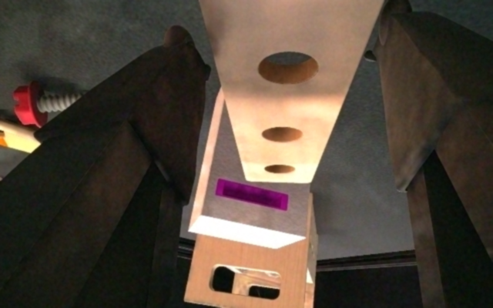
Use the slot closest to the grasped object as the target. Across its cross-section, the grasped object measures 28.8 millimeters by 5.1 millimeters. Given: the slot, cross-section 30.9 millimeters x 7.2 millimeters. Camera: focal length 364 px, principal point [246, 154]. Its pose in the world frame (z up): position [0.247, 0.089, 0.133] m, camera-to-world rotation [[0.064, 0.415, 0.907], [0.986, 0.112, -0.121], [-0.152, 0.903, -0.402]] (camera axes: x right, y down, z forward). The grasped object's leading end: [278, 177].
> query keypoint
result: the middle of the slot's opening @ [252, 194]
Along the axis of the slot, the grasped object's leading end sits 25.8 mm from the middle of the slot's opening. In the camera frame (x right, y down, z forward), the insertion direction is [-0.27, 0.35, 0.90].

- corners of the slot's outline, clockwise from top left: [224, 181], [282, 194], [280, 208], [222, 194]
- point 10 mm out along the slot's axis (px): [258, 189]
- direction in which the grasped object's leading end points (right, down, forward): [0.07, 0.32, 0.95]
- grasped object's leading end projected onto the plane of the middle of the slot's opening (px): [261, 192]
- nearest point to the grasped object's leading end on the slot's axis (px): [269, 180]
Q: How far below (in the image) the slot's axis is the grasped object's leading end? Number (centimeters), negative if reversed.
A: -0.18
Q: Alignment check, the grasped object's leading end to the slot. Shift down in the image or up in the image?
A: down
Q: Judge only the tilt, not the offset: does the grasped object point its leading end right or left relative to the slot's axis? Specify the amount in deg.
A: 19° right
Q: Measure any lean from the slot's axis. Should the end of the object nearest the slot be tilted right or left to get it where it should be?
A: left
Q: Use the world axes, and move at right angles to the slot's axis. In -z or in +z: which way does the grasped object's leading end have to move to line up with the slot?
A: +z
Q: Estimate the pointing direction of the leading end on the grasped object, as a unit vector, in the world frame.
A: [0.99, -0.01, -0.10]
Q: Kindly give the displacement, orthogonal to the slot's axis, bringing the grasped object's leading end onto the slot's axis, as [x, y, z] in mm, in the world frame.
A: [-1.3, -3.8, 2.5]
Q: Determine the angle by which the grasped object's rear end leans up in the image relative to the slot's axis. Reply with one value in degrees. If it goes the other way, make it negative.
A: -3
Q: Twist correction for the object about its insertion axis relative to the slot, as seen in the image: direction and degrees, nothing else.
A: clockwise 6°
